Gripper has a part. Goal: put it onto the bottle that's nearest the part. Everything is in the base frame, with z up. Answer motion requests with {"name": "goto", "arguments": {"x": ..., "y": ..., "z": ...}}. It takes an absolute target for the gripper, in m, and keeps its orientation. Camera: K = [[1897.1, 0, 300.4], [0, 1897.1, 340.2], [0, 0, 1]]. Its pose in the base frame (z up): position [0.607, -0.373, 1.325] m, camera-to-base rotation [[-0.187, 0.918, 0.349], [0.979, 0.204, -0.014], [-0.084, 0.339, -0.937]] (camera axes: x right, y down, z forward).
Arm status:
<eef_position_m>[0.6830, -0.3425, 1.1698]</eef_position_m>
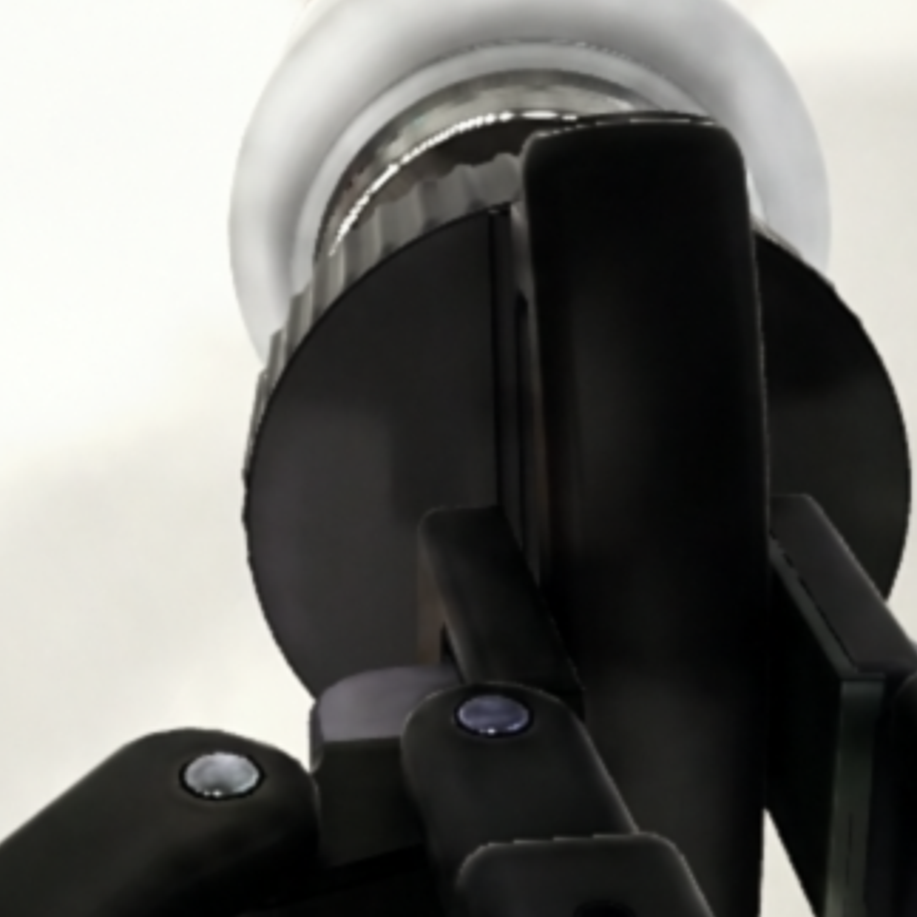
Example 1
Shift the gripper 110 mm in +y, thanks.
{"name": "goto", "arguments": {"x": 0.6830, "y": -0.2325, "z": 1.1698}}

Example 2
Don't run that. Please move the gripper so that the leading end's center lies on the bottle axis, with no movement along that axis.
{"name": "goto", "arguments": {"x": 0.6819, "y": -0.3433, "z": 1.1698}}
